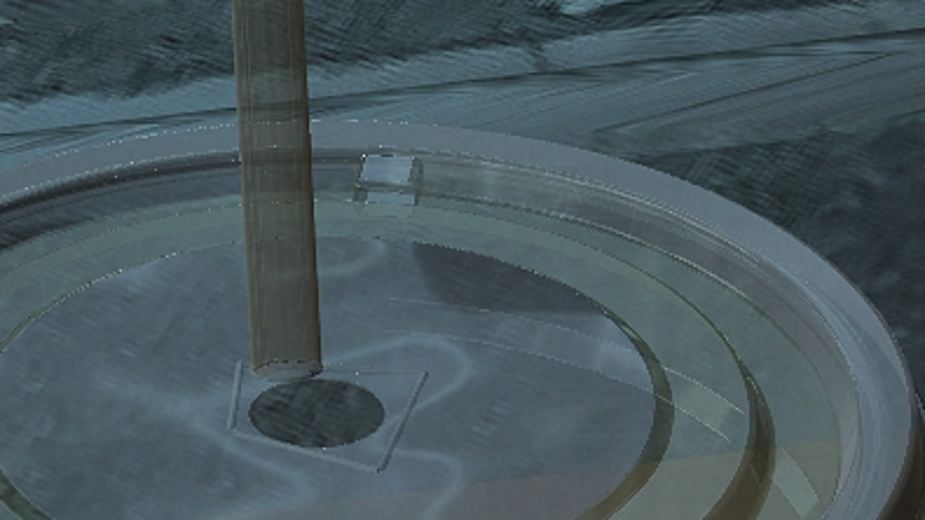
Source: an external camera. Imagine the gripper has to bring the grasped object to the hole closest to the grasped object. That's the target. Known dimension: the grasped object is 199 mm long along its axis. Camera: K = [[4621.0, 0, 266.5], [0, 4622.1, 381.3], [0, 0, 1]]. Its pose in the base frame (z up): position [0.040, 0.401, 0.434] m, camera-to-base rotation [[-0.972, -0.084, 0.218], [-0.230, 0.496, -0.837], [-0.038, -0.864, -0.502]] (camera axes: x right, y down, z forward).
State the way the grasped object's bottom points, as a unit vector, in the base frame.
[-0.07, 0.23, -0.97]
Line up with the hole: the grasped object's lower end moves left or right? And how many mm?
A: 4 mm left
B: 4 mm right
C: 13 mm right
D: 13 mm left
B
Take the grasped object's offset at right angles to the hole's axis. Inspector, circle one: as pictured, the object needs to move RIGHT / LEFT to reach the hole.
Right
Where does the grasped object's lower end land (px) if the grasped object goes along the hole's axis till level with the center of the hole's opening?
[288, 400]
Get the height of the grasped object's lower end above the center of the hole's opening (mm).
3 mm
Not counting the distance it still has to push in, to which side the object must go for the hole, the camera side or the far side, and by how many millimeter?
To the camera side, 1 mm.
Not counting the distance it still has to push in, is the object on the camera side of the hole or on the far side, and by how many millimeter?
On the far side, 1 mm.
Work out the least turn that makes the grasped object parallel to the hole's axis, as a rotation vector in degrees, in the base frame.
[-13, -4, 0]
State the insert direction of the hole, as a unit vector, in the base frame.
[0.00, 0.00, -1.00]
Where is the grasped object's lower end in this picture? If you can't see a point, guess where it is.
[287, 371]
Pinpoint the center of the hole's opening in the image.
[335, 407]
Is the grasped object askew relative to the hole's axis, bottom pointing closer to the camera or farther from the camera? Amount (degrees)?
closer, 13.8°
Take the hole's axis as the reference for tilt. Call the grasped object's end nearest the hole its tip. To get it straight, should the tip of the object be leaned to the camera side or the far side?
Lean it 13.8° to the far side.
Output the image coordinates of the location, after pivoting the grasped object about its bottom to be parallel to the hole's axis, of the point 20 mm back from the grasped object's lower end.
[278, 156]
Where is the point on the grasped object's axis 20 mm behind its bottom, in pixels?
[274, 135]
